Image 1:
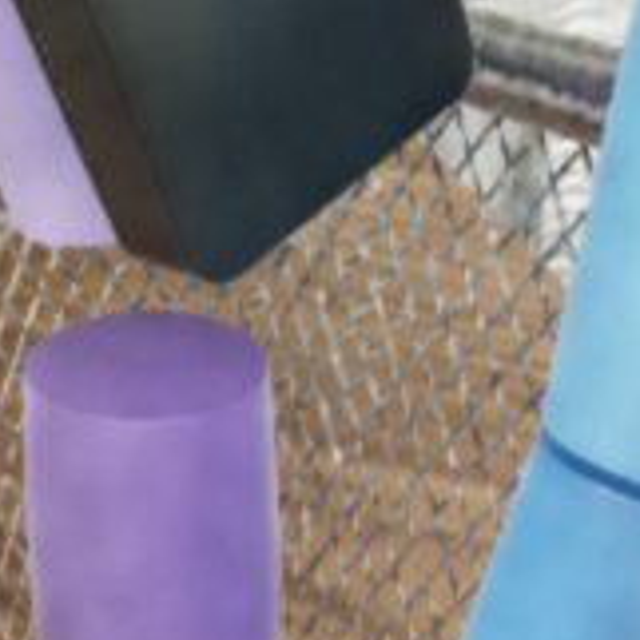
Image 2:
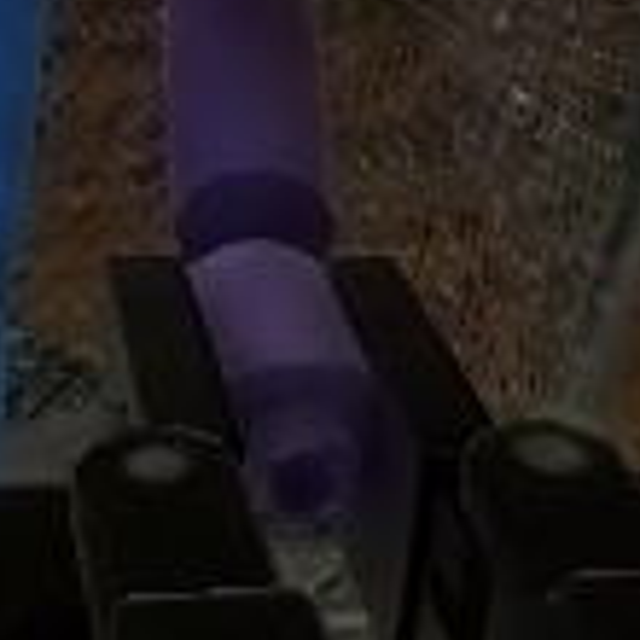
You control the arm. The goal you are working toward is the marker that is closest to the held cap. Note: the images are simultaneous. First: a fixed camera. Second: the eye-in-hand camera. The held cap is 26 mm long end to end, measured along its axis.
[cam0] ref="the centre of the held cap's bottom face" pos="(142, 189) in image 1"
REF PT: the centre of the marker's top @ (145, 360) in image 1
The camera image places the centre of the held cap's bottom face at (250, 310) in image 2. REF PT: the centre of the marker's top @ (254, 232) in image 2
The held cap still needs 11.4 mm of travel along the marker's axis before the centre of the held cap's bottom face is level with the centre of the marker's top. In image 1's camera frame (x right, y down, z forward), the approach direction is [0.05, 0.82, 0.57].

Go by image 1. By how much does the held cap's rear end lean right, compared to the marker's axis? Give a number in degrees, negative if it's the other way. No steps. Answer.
-14
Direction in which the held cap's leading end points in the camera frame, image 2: [-0.03, -0.50, 0.86]
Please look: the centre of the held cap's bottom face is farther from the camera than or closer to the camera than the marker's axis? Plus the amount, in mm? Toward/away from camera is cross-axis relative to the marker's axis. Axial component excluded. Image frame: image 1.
Closer, 1 mm
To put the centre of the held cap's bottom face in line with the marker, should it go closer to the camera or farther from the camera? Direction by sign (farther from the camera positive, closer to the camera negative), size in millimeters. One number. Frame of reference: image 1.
1
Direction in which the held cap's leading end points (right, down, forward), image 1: [0.29, 0.79, 0.54]
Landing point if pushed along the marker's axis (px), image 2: (249, 229)
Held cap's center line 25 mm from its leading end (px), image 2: (301, 476)
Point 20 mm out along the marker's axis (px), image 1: (139, 40)
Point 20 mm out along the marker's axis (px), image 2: (256, 380)
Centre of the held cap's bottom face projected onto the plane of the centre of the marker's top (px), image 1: (146, 364)
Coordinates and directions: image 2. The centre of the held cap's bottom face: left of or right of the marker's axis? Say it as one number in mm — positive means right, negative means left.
0
